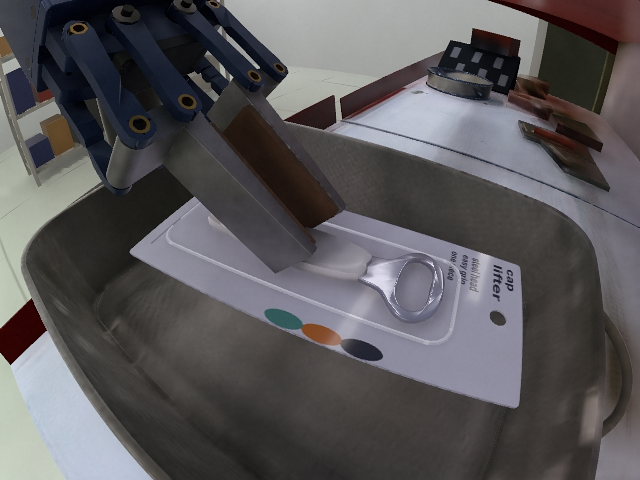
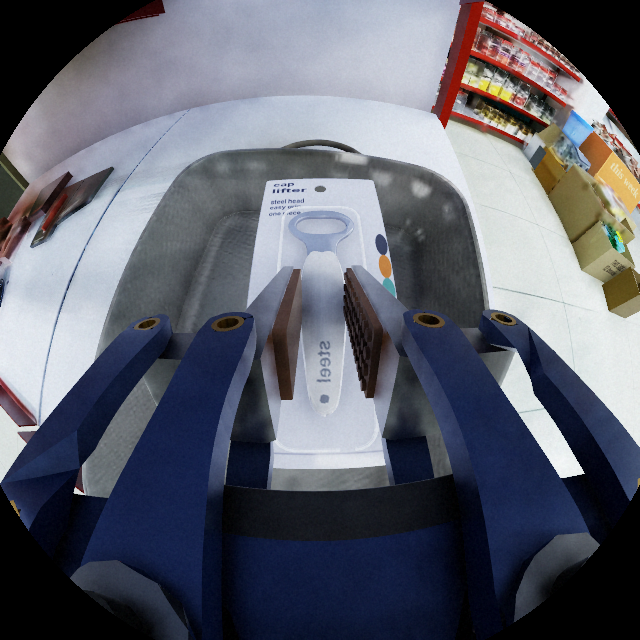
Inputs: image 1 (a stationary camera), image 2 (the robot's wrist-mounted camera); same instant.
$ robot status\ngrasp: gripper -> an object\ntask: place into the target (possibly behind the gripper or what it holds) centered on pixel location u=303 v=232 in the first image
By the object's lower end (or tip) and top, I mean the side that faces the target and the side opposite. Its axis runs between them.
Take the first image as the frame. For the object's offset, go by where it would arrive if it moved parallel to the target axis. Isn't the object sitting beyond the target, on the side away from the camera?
No
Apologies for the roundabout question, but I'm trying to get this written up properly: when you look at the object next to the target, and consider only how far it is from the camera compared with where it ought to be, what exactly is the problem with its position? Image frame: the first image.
It's too close to the camera
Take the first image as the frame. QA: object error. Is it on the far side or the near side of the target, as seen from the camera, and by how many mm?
Near side, 30.4 mm
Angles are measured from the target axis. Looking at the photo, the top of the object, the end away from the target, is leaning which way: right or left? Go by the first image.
right
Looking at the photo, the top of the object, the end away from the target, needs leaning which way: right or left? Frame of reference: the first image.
left
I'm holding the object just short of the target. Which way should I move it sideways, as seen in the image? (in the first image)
Left.
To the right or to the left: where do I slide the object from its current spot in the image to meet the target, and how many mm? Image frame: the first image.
To the left, 10.7 mm
